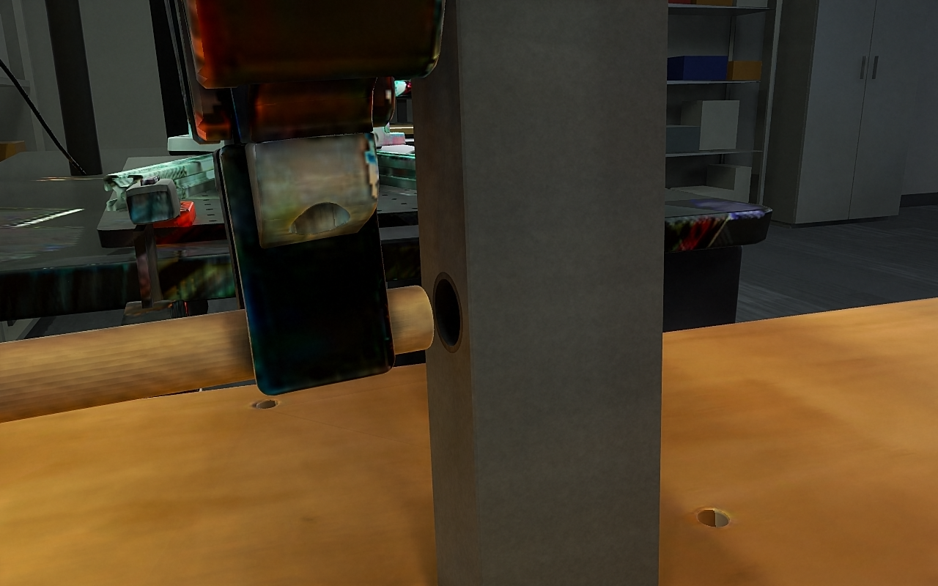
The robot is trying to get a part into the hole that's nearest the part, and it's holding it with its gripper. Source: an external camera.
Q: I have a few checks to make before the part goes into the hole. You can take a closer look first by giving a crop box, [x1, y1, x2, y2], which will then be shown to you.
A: [370, 220, 520, 370]
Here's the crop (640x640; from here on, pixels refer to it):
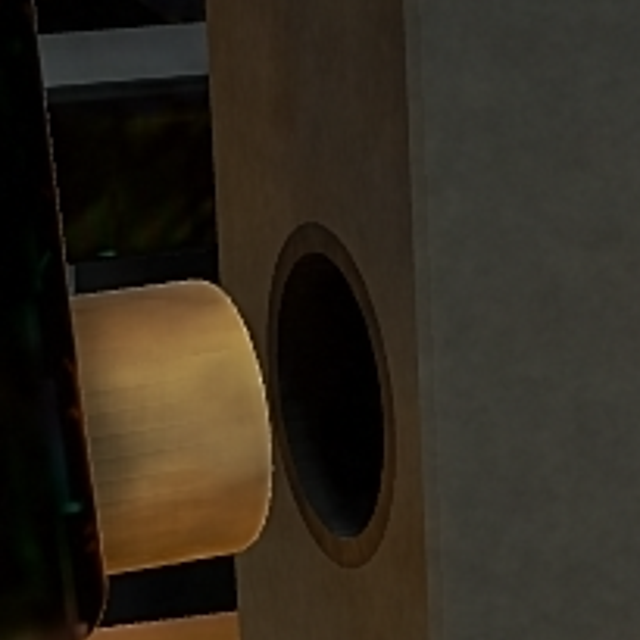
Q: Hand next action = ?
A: Move the part 6 mm away from the camera. Then slide it straight in.
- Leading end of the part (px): [231, 413]
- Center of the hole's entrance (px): [328, 395]
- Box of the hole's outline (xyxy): [276, 251, 384, 539]
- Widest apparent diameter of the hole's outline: 289 px
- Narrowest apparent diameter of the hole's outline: 101 px
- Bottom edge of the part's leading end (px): [252, 549]
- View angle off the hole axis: 70°
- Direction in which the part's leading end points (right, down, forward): [0.92, -0.14, 0.36]
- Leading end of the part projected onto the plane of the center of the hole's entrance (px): [379, 393]
